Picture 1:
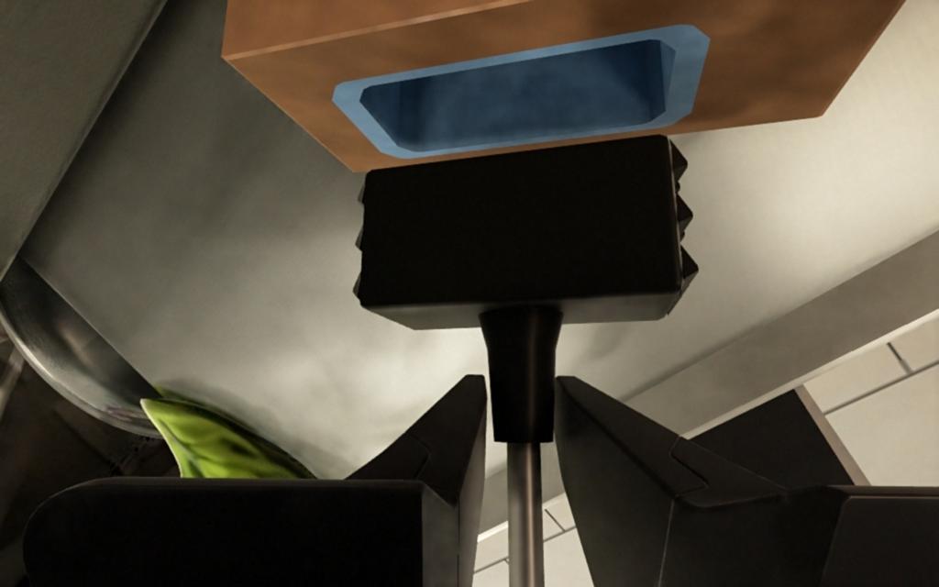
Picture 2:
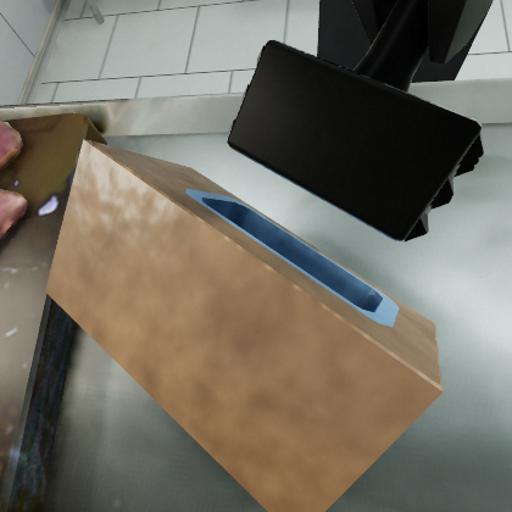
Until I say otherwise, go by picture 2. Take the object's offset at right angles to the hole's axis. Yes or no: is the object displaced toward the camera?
Yes
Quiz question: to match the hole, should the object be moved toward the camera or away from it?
Away from it
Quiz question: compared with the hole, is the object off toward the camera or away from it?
Toward it
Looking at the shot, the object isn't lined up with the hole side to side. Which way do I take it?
Right
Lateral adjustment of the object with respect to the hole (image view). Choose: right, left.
Right
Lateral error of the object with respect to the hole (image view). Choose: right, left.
Left
